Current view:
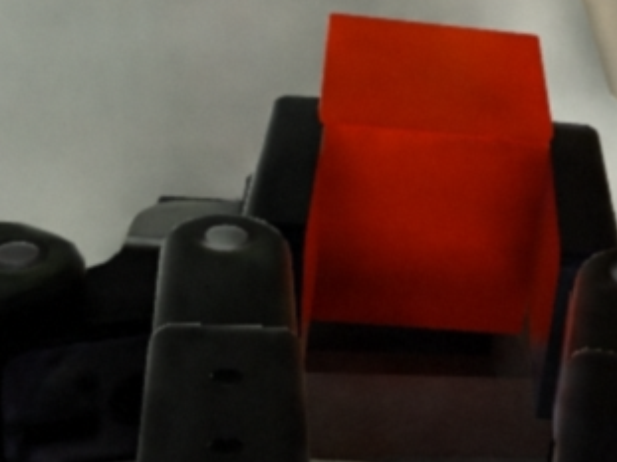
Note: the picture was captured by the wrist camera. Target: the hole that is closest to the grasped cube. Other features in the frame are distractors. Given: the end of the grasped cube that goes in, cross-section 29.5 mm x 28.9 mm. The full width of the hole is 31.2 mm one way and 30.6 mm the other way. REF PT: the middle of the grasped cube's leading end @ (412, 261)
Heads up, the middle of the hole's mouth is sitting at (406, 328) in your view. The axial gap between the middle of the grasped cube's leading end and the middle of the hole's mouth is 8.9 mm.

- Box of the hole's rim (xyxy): [290, 283, 535, 378]
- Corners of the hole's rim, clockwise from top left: (290, 283), (497, 292), (535, 378), (297, 372)
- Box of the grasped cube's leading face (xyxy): [299, 192, 521, 336]
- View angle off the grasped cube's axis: 53.9°
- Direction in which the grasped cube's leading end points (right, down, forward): [-0.18, 0.85, 0.49]
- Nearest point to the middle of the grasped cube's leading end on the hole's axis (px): (412, 268)
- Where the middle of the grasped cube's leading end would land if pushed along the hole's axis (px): (405, 321)
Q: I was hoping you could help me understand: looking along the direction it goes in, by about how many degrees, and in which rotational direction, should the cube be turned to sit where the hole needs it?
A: 4.2° counterclockwise
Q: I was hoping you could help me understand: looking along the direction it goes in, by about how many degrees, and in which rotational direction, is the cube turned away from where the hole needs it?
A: 4.2° clockwise
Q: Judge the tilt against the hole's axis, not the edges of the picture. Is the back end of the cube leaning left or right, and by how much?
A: Right, 1.6°
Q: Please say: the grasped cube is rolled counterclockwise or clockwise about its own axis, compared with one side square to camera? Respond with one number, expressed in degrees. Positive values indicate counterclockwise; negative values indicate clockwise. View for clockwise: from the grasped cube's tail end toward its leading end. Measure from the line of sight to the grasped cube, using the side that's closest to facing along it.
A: 4.7
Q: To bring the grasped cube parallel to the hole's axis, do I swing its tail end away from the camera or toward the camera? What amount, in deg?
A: Away, 16.8°
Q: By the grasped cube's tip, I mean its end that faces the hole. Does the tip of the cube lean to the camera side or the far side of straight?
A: It leans to the far side, by 16.8°.
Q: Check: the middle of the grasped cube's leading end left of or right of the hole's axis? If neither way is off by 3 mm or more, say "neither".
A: neither
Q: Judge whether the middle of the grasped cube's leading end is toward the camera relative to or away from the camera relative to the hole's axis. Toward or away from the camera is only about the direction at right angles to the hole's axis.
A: Away
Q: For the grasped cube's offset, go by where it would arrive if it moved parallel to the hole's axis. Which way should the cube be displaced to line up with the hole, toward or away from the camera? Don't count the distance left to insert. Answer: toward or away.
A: toward
